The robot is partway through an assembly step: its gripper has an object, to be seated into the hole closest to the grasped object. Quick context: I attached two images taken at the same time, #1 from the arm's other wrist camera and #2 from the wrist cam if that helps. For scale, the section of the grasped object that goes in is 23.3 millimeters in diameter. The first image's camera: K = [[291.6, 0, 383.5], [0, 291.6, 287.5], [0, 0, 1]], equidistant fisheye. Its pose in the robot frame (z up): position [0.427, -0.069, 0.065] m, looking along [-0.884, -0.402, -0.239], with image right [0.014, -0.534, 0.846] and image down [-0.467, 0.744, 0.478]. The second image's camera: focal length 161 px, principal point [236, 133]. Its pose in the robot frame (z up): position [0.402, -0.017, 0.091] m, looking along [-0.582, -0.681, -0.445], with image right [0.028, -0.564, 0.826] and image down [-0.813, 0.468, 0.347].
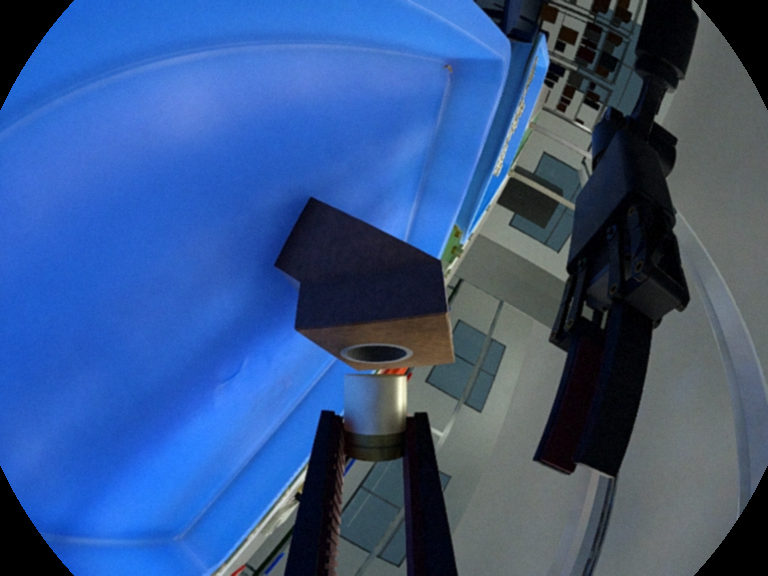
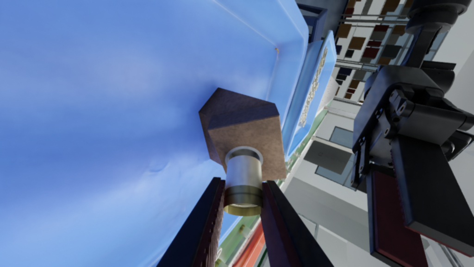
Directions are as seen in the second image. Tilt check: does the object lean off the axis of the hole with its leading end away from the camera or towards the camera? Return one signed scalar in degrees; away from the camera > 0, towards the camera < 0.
-14

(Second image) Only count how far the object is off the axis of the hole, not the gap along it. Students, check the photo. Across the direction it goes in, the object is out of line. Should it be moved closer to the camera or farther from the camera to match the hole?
Farther

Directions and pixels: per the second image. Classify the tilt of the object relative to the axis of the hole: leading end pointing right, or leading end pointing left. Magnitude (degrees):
1 degree right
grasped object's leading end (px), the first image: [375, 374]
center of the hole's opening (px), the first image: [376, 354]
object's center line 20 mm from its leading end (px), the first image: [375, 427]
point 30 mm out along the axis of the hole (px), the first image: [376, 430]
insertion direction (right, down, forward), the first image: [-0.01, -0.88, 0.48]
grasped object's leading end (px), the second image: [244, 164]
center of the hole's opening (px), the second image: [244, 160]
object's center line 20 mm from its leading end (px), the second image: [243, 193]
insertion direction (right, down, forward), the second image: [0.02, -0.57, 0.82]
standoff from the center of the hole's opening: 10 mm
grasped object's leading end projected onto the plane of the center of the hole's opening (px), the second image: [243, 155]
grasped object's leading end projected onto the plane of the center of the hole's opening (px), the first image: [375, 350]
